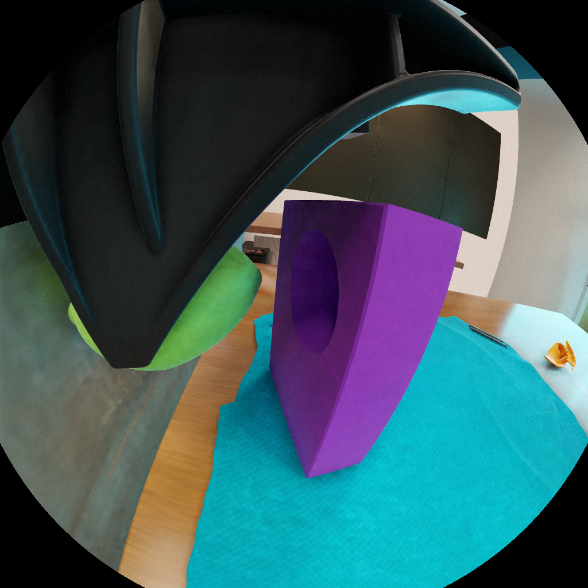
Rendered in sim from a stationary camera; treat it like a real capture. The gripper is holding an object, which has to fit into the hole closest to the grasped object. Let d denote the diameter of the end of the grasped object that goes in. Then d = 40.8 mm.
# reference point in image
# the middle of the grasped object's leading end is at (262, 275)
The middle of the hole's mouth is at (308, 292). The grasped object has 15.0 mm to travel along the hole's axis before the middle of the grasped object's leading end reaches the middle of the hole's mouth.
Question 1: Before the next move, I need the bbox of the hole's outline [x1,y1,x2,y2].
[290, 229, 338, 356]
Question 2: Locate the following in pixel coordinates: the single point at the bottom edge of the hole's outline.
(307, 353)
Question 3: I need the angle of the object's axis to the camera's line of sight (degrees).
85
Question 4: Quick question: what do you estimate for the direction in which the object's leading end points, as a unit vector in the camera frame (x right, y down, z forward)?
[0.96, -0.18, 0.21]
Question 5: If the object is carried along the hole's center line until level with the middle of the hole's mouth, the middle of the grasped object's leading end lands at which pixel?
(306, 276)
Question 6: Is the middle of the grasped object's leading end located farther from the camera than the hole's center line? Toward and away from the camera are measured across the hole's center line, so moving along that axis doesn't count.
Yes
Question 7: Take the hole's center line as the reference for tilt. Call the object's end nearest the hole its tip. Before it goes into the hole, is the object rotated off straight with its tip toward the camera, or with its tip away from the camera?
It's rotated with its tip toward the camera.
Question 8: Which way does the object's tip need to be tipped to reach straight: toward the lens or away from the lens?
Away from the lens, by 4°.
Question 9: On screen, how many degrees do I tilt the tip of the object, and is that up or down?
10°, down
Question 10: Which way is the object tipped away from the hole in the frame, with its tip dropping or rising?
rising
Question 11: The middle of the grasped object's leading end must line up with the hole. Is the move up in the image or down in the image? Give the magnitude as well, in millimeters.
5.2 mm down
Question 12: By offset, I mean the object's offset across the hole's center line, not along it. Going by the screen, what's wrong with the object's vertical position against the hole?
It's high
